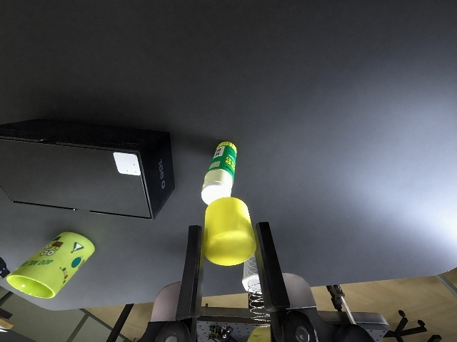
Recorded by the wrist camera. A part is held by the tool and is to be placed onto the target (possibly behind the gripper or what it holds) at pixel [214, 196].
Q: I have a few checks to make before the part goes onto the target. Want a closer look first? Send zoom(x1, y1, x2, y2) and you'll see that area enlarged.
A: zoom(130, 150, 270, 290)
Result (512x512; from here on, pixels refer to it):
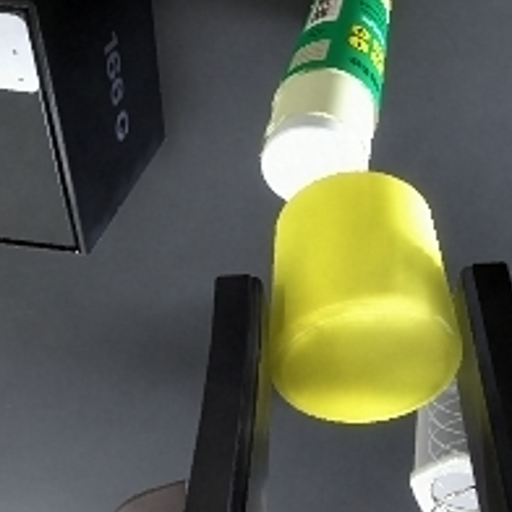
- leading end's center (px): (354, 231)
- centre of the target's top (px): (310, 170)
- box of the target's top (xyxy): [259, 126, 362, 210]
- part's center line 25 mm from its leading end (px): (364, 345)
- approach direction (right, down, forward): [0.08, -0.48, 0.87]
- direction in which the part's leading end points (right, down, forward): [-0.07, -0.49, 0.87]
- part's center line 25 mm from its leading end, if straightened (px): (340, 344)
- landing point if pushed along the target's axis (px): (363, 158)
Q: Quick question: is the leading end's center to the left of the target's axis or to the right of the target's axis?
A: right
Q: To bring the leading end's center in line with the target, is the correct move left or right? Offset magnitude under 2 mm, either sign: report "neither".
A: left
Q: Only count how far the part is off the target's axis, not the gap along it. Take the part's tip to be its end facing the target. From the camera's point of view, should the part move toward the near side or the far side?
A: Toward the far side.
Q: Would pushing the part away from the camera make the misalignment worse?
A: No
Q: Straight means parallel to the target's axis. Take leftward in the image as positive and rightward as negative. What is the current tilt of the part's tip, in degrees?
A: 9°
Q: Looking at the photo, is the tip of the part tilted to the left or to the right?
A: To the left.
